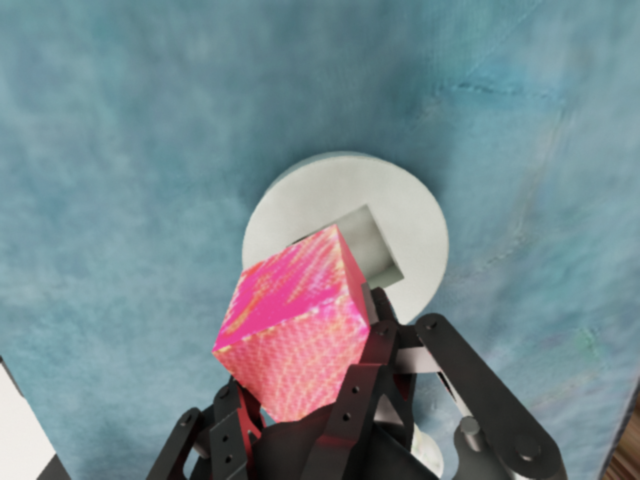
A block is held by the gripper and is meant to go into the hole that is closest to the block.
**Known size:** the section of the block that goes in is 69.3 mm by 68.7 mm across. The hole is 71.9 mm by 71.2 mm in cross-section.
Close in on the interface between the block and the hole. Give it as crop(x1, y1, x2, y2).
crop(170, 130, 470, 430)
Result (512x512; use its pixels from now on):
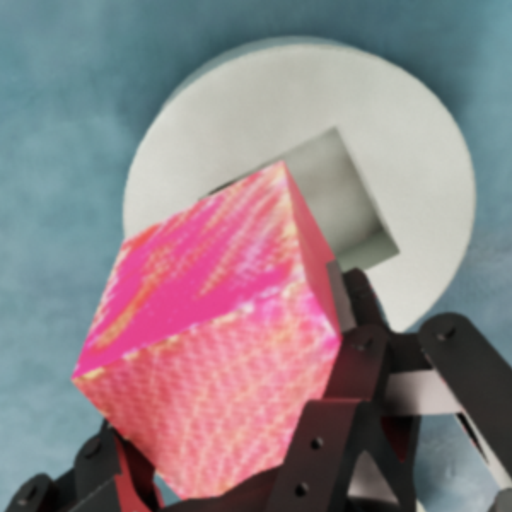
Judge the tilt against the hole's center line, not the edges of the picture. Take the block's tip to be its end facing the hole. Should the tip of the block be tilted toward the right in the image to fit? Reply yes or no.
no
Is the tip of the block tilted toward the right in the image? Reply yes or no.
yes
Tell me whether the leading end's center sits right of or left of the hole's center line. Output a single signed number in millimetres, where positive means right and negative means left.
-27.4
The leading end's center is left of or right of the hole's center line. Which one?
Left
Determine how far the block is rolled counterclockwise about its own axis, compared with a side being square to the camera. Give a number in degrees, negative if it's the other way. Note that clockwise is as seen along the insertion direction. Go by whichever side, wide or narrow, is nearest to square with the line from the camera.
27
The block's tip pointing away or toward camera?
toward
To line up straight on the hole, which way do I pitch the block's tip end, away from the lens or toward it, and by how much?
Away from the lens, 4°
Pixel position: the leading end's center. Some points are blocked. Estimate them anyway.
(244, 268)
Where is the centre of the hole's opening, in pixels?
(302, 226)
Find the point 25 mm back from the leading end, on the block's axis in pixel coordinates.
(245, 310)
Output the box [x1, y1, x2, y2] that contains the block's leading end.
[120, 158, 358, 359]
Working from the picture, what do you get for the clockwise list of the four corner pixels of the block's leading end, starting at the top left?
(120, 239), (282, 158), (358, 295), (212, 359)
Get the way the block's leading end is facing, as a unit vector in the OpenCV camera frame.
[-0.03, -0.43, 0.90]
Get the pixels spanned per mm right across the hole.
2.2
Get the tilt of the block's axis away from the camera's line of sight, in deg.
35
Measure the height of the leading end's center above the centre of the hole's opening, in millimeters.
34.2
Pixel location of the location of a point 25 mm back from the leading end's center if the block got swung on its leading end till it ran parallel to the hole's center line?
(246, 305)
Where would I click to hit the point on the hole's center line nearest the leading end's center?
(314, 263)
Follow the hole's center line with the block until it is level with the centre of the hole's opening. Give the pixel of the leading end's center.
(241, 230)
